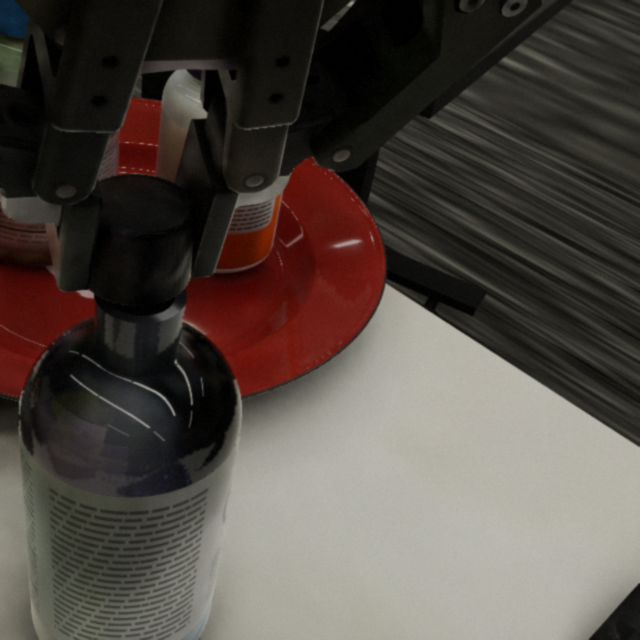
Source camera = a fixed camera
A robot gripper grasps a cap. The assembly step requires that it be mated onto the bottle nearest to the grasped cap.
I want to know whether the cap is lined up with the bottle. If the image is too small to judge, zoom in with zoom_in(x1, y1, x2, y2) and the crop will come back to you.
zoom_in(80, 160, 280, 360)
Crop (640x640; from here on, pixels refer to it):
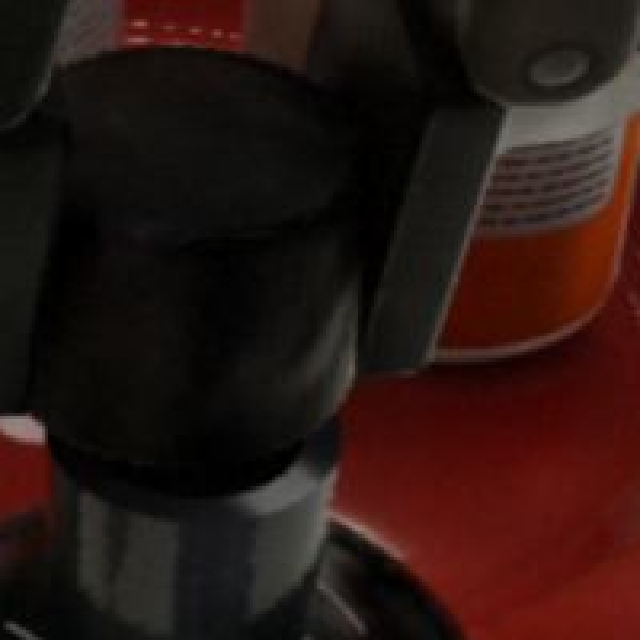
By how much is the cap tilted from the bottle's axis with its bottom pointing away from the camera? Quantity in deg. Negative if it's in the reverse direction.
1
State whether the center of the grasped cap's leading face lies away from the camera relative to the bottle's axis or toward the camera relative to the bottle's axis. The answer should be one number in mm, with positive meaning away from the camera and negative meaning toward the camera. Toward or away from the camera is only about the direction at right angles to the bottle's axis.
6.0
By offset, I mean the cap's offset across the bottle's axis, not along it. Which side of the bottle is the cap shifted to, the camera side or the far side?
The far side, 6.0 mm.
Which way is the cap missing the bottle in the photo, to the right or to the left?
It's missing it to the left.
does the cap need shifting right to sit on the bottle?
yes
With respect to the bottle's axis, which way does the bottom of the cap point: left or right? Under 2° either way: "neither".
neither
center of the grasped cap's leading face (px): [178, 357]
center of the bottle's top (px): [194, 428]
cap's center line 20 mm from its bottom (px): [186, 142]
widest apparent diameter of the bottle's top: 297 px
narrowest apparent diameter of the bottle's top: 181 px
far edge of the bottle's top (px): [199, 340]
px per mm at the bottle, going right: 13.4
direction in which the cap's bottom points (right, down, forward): [-0.16, 0.75, 0.64]
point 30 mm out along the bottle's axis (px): [215, 92]
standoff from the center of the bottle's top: 2.1 mm
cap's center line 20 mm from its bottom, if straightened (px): [191, 138]
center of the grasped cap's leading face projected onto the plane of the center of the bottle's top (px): [177, 378]
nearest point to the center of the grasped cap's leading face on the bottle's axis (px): [196, 407]
